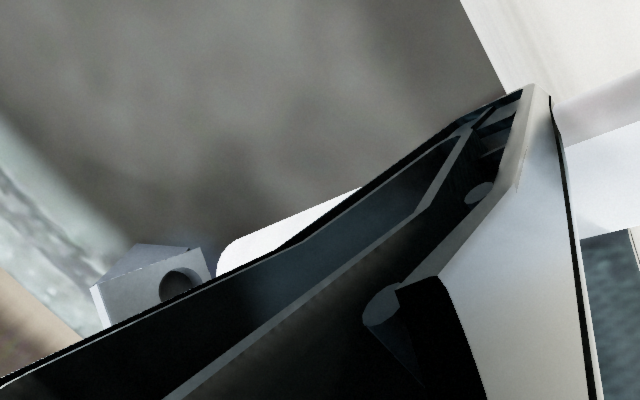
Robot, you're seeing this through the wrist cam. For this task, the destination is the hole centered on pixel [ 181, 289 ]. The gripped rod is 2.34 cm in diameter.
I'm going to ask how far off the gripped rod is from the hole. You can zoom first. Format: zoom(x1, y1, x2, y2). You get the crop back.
zoom(0, 50, 350, 400)
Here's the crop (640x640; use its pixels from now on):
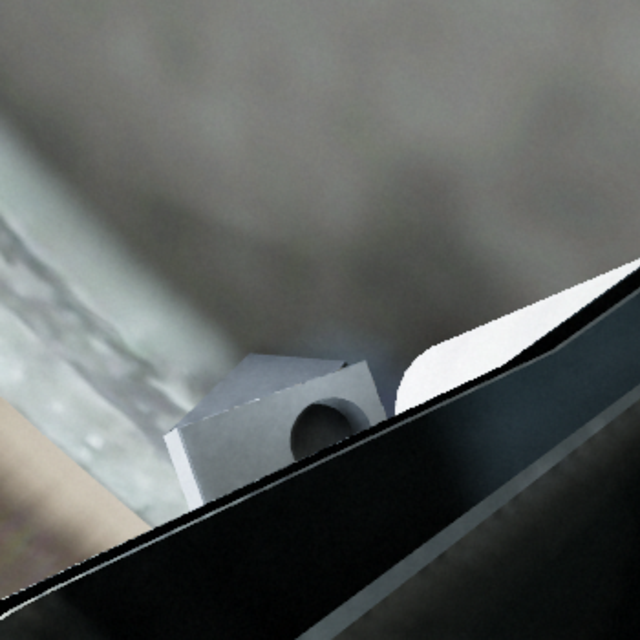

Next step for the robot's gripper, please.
Swing the gripped rod's tail end 2° to the left and 3° toward the bottom of the picture, pivoting on its leading end. Move the gripped rod 16.8 mm to the right and 5.6 mm toward the top of the picture. Then guide it straight in.

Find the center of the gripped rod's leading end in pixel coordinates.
[463, 412]

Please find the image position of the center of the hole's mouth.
[332, 438]

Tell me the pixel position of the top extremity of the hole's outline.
[335, 397]

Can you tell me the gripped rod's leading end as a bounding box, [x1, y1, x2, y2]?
[393, 341, 526, 487]

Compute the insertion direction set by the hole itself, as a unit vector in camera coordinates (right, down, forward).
[-0.52, 0.23, 0.82]

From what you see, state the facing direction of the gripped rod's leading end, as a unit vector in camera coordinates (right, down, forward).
[-0.55, 0.28, 0.79]

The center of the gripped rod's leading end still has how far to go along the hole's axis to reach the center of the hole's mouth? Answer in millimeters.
Hard to tell from nearly end-on: about 131 to 160 mm. A side view would settle it.

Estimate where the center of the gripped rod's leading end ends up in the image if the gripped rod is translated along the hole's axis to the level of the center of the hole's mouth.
[276, 454]
